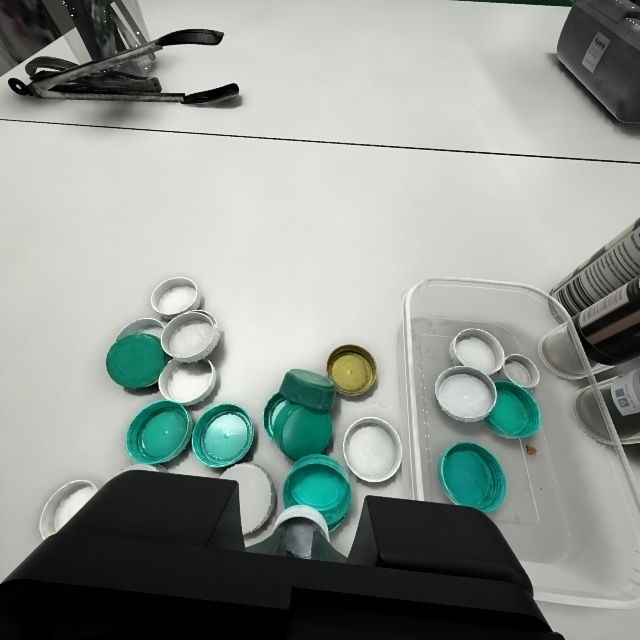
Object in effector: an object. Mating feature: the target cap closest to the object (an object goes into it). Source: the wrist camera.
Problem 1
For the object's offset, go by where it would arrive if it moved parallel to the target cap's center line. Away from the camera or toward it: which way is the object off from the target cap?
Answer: toward
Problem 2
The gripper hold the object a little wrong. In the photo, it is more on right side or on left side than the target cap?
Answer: Left side
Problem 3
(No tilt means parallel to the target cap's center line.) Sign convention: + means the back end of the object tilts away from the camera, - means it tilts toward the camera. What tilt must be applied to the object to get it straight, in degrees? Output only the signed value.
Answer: +8
